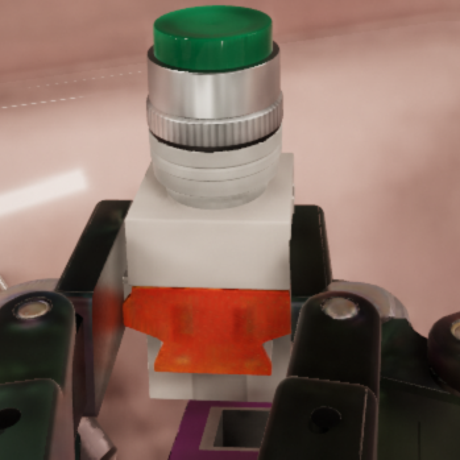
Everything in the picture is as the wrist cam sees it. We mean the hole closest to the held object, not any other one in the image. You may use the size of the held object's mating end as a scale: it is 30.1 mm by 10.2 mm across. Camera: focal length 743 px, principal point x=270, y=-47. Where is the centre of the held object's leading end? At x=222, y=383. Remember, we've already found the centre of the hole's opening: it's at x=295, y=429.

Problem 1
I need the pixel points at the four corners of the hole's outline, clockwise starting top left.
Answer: x=222, y=409, x=372, y=413, x=376, y=451, x=212, y=446
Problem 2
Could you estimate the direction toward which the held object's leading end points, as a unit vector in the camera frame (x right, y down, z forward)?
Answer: [0.01, 0.98, 0.20]
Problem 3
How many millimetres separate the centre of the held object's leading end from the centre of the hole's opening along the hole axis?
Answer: 11.4 mm
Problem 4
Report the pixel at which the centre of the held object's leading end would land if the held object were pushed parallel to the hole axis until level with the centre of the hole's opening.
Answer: x=223, y=437
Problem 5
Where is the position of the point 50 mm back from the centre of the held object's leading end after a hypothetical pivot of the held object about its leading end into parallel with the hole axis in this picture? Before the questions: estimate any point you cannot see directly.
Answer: x=220, y=149
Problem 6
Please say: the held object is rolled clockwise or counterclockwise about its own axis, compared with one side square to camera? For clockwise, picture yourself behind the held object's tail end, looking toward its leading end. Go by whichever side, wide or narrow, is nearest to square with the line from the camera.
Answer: Clockwise
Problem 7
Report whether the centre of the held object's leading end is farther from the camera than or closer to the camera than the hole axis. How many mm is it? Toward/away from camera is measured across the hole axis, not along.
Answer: Closer, 2.4 mm
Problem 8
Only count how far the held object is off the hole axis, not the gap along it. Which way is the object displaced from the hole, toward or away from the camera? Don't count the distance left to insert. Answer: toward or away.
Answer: toward
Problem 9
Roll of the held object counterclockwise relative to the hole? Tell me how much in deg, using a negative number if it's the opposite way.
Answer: +1
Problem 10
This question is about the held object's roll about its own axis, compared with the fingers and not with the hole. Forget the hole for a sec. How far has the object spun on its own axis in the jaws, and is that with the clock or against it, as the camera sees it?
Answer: 3 degrees with the clock
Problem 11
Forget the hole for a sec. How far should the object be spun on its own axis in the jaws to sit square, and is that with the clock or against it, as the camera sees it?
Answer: 3 degrees against the clock
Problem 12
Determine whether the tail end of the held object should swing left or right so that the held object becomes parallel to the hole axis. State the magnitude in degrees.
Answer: 0°
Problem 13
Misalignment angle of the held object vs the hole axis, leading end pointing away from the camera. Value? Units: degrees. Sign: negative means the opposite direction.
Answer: +16
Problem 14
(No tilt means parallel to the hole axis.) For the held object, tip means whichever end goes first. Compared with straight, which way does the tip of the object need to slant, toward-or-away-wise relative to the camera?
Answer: Toward the camera
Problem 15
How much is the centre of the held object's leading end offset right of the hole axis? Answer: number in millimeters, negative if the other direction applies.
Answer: -15.8
